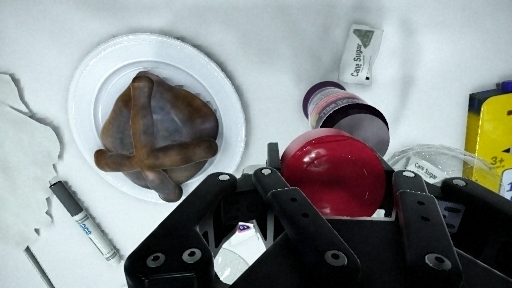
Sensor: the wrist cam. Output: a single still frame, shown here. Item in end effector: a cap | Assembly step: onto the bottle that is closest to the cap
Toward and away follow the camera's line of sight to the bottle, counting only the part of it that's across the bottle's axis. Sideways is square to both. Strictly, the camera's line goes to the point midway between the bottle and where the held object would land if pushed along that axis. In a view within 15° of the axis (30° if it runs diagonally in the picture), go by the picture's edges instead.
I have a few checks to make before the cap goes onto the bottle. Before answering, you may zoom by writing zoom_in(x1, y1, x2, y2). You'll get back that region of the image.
zoom_in(200, 30, 440, 270)
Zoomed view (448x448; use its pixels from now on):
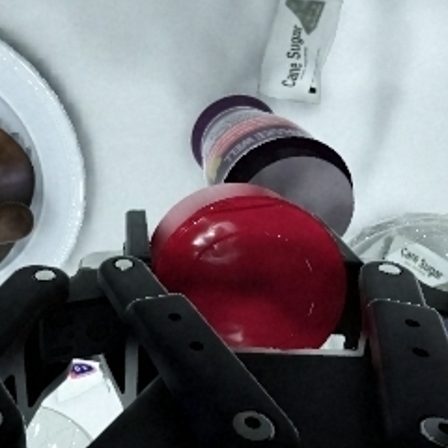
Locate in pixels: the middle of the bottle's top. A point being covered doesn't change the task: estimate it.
(294, 212)
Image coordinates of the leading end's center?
(230, 266)
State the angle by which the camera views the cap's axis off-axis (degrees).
21.4
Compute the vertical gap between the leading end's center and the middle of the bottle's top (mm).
38.9
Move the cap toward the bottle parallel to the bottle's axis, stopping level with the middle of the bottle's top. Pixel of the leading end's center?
(209, 214)
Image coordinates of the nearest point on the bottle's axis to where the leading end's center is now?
(336, 264)
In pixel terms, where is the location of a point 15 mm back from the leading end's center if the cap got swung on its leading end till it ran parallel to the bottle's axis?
(241, 294)
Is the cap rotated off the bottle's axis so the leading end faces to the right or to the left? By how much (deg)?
6.4° left
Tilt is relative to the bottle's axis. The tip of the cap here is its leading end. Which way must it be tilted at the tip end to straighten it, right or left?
right
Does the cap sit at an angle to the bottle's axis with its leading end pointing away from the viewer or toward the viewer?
away
